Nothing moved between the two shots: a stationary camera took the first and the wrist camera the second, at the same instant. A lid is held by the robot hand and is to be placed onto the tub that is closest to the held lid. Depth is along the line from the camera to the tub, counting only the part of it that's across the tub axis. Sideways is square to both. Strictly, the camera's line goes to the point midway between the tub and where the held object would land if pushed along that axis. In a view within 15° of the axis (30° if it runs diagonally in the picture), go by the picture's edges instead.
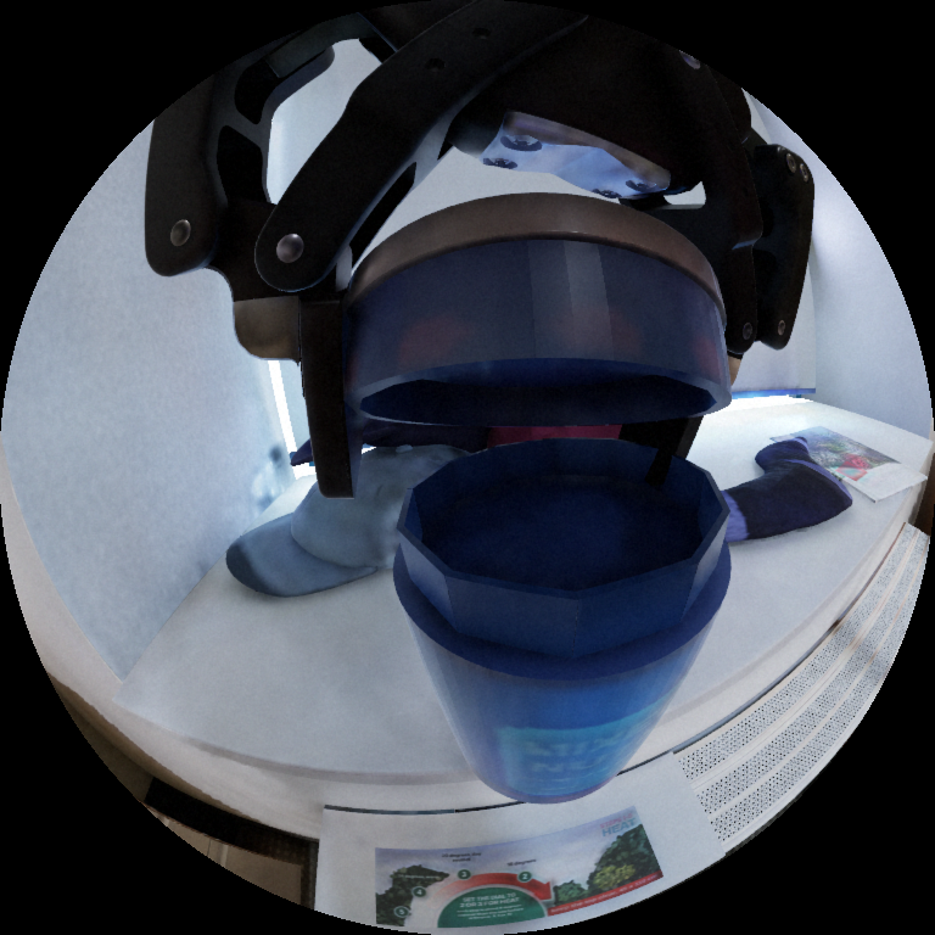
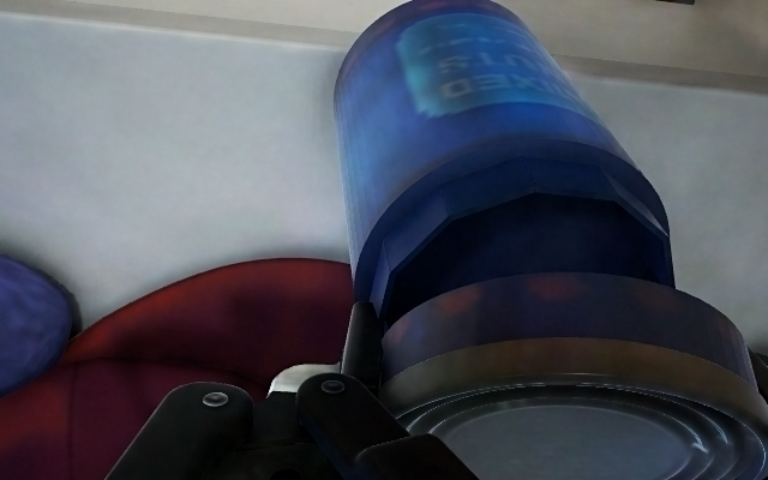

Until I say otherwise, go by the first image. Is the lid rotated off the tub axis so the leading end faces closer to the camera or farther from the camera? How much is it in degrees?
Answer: closer, 18°

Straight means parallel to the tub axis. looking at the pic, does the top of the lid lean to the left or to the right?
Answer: right

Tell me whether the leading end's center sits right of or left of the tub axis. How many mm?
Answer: left, 4.3 mm

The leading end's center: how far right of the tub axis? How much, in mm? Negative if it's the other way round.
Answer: -4.3

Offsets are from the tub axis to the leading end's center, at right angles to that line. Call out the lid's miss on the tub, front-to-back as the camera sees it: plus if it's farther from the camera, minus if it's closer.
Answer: +3.2 mm

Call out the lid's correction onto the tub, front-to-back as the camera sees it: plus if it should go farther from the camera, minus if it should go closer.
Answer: -3.2 mm
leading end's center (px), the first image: [537, 411]
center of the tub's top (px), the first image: [563, 480]
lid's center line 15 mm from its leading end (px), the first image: [534, 340]
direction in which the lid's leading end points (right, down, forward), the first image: [0.01, 1.00, 0.04]
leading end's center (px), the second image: [552, 377]
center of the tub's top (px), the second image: [526, 316]
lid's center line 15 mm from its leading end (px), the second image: [557, 448]
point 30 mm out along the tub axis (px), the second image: [570, 427]
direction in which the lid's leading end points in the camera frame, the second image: [0.09, -0.78, 0.62]
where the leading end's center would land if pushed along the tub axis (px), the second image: [533, 331]
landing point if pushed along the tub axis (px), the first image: [542, 475]

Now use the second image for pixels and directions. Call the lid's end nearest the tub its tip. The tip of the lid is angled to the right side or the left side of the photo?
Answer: It is angled to the right side.

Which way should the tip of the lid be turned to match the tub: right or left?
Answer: Left

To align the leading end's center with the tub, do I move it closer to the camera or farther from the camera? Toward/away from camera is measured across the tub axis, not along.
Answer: closer
